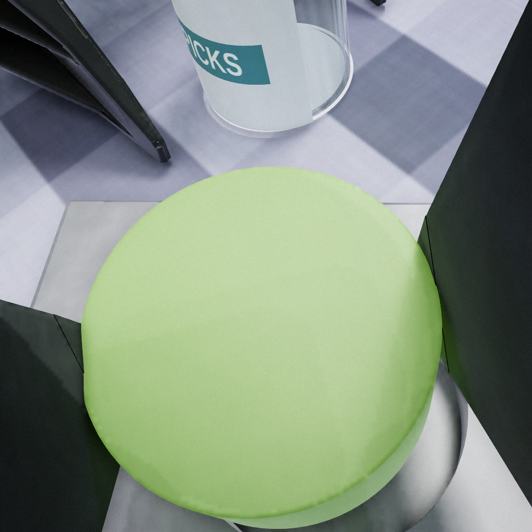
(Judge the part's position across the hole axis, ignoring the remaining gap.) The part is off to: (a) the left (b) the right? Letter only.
a

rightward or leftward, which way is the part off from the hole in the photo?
leftward

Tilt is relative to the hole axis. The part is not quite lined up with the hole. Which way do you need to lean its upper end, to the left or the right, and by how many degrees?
To the right, 2°

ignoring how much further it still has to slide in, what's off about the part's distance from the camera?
it's too far

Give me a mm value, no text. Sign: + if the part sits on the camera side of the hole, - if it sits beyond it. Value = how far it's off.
-2.0

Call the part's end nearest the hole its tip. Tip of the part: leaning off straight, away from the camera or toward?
Away

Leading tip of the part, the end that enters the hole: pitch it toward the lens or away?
Toward the lens

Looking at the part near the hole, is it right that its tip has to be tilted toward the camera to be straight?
Yes
